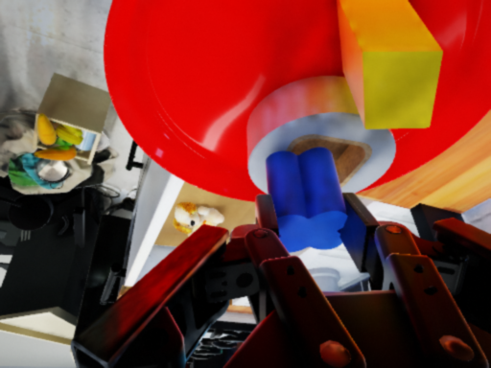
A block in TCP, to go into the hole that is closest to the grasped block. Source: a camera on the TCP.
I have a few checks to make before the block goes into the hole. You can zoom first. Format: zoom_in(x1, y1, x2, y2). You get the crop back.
zoom_in(230, 70, 460, 300)
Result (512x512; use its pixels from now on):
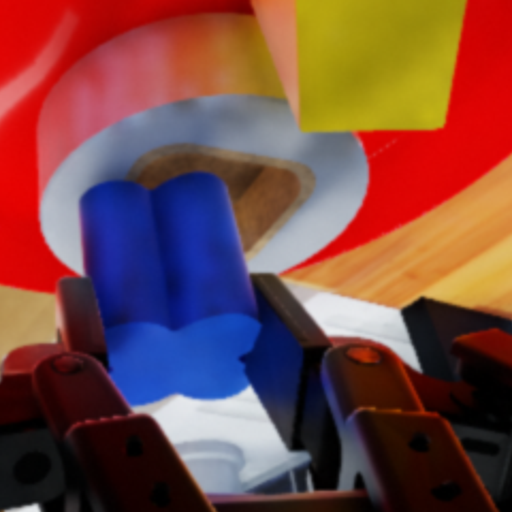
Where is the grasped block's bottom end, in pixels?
[152, 226]
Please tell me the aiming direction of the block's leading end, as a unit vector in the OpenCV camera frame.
[-0.03, -0.78, 0.63]
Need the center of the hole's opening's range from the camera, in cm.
19.4 cm
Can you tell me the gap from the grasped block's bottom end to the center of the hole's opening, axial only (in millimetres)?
1.8
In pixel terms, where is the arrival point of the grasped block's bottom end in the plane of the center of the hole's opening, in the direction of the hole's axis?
[151, 220]
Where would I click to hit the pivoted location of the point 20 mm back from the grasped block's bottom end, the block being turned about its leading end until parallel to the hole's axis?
[161, 295]
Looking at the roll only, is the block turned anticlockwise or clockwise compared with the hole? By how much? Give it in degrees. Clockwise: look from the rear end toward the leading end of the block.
22° anticlockwise
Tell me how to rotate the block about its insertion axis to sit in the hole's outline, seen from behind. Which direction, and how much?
Clockwise, 22 degrees
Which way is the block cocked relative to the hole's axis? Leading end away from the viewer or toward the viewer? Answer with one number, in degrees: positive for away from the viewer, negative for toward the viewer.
5
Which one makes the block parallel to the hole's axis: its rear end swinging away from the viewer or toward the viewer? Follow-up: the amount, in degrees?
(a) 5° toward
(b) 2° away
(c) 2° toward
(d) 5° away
d
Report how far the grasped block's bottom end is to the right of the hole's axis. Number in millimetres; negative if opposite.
-11.9
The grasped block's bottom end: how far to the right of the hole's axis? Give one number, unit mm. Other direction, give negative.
-11.9
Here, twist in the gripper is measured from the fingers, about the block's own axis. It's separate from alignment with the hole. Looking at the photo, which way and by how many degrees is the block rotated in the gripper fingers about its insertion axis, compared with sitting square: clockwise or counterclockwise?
counterclockwise, 6°
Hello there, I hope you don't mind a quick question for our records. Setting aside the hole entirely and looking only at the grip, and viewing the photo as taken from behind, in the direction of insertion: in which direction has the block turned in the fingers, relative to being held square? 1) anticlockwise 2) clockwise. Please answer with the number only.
1
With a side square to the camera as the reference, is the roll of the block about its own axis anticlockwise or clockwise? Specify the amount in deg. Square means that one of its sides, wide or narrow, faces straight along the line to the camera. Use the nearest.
6° clockwise
